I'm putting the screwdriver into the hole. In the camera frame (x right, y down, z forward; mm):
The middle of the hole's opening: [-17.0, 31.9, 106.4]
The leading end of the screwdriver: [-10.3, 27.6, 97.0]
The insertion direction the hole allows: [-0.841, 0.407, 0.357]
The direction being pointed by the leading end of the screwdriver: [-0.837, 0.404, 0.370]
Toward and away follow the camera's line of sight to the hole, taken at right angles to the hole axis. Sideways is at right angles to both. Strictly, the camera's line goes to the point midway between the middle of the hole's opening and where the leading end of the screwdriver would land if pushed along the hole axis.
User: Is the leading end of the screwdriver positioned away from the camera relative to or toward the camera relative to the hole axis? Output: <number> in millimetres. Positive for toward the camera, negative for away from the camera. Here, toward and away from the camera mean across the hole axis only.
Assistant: 6.1
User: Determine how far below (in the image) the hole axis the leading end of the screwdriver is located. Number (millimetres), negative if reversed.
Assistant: 0.5
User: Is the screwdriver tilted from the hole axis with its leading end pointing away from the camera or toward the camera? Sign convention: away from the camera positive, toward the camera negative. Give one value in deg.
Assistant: 1
